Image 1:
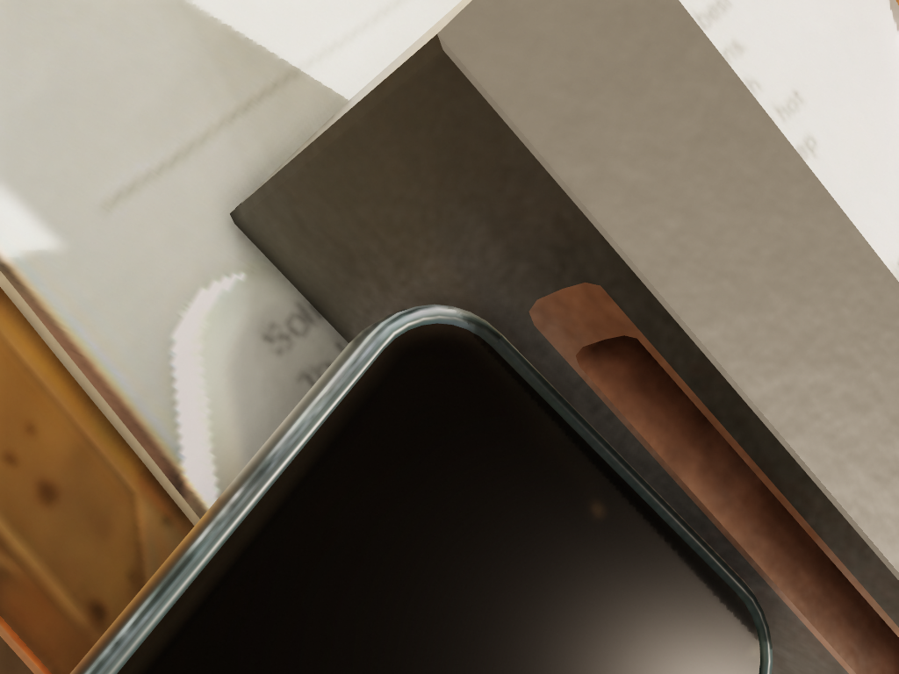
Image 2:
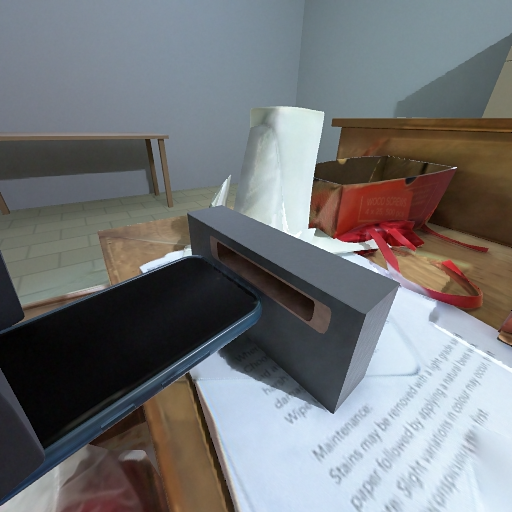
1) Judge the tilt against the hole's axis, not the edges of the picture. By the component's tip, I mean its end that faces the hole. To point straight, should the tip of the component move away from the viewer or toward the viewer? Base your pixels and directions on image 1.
away
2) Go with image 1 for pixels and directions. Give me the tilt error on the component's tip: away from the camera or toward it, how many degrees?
Toward the camera, 4°
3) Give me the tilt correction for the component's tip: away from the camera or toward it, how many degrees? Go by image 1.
Away from the camera, 4°
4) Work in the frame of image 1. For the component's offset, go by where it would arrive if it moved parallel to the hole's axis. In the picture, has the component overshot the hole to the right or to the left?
It has overshot to the left.
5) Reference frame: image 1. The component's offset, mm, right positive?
-27 mm
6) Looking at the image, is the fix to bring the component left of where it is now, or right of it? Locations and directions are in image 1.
The fix is to bring it right.
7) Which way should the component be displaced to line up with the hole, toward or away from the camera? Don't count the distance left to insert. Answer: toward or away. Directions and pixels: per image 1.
away
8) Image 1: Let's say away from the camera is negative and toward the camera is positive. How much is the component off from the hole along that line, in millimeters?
+2 mm
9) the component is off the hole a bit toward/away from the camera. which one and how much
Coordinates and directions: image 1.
toward, 2 mm
